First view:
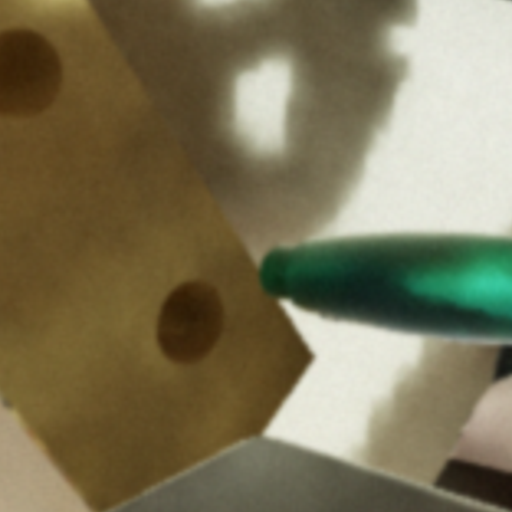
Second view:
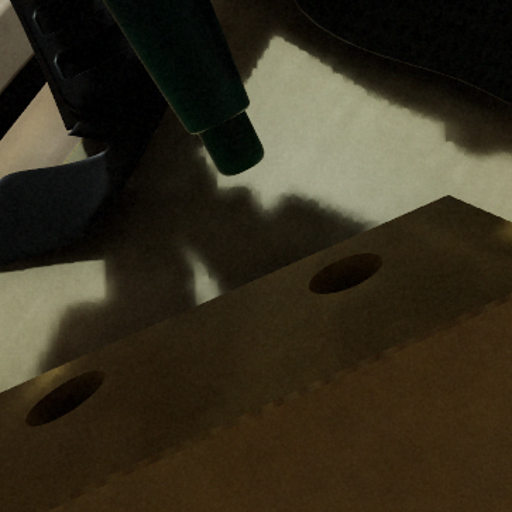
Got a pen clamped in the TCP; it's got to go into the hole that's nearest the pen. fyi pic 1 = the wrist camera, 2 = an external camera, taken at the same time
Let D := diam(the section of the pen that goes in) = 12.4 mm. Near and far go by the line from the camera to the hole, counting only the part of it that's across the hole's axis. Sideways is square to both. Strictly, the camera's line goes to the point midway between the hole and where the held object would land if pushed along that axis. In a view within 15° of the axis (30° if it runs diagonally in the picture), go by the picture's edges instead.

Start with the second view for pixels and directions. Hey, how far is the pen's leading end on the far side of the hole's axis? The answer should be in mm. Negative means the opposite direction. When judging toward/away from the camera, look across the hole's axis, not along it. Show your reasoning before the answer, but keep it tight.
The second view: leading end at (245, 168), hole at (345, 272)
The first view: leading end at (275, 271), hole at (191, 322)
Let g be the gap along the axis, d the offset away from the second view's camera, and s the offset to the right in the second view
s ≈ -8.2 mm
In the second view it looks 21.3 mm out along the axis: 0.93 g + 0.38 d + 0.02 s = 21.3
In the first view it looks -8.7 mm across the axis (down is positive): -0.79 d + 0.61 s = -8.7
Solving: g = 21.2 mm, d = 4.7 mm
Answer: 4.7

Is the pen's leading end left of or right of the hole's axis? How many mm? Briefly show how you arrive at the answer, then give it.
Leading end at (245, 168), hole at (345, 272)
Gap along the axis ≈ 21.3 mm
Pushed straight in, it lands at (297, 282)
Its miss has a component of 47.4 px left
Scale that way ≈ 5.76 px/mm
Offset = 47.4 / 5.76 = 8.2 mm
Answer: 8.2 mm left

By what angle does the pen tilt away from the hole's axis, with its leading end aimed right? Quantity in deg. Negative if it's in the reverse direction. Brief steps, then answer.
Leading end at (245, 168)
20 mm back along its center line: (176, 34)
If it were straight, that would be at (183, 32)
The difference has a component of 6.9 px left
At about 7.14 px/mm, that's 6.9 / 7.14 = 1.0 mm
Its tail end leans asin(1.0 / 20) = 3° that way, so its leading end points right
Answer: 3
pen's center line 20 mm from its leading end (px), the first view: (368, 278)
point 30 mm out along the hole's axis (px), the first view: (322, 340)
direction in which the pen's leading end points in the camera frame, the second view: [0.39, 0.80, 0.46]
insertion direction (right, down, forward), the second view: [0.35, 0.83, 0.43]
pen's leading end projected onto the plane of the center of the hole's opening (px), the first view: (186, 263)
